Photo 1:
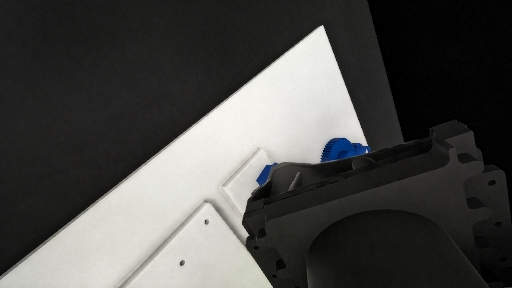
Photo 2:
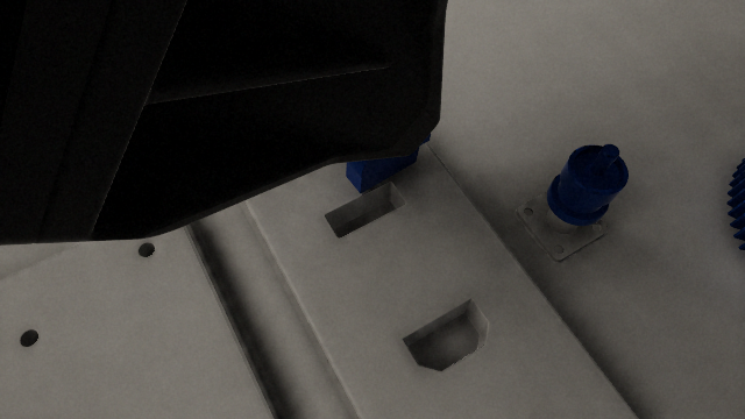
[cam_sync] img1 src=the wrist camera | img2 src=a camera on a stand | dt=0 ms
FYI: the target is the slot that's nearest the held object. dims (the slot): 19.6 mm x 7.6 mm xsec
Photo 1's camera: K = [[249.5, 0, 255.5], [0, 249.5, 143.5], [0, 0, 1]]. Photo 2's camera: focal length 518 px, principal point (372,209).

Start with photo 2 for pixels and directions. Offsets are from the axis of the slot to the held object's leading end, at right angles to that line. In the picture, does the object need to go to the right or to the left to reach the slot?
It needs to go to the left.
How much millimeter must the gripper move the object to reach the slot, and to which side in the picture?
4.0 mm to the left
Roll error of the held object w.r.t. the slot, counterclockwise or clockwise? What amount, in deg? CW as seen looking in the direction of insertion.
6° counterclockwise
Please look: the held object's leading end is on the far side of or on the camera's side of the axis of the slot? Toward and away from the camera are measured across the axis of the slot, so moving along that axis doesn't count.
Far side
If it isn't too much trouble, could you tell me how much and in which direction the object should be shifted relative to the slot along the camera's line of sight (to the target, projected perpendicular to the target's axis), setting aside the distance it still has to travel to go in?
11.3 mm toward the camera
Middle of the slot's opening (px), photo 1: (260,188)
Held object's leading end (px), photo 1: (263,175)
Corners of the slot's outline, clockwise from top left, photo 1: (265,177), (268,184), (255,200), (251,194)
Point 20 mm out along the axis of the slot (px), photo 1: (276,192)
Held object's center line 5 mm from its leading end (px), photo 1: (267,175)
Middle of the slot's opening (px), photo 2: (365,209)
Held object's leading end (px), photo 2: (381,168)
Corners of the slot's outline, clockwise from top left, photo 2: (323,214), (391,180), (406,203), (338,238)
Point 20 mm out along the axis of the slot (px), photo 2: (364,165)
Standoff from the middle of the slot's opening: 0.8 mm
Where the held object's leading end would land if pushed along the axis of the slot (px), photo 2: (381,170)
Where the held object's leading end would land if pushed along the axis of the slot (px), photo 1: (262,174)
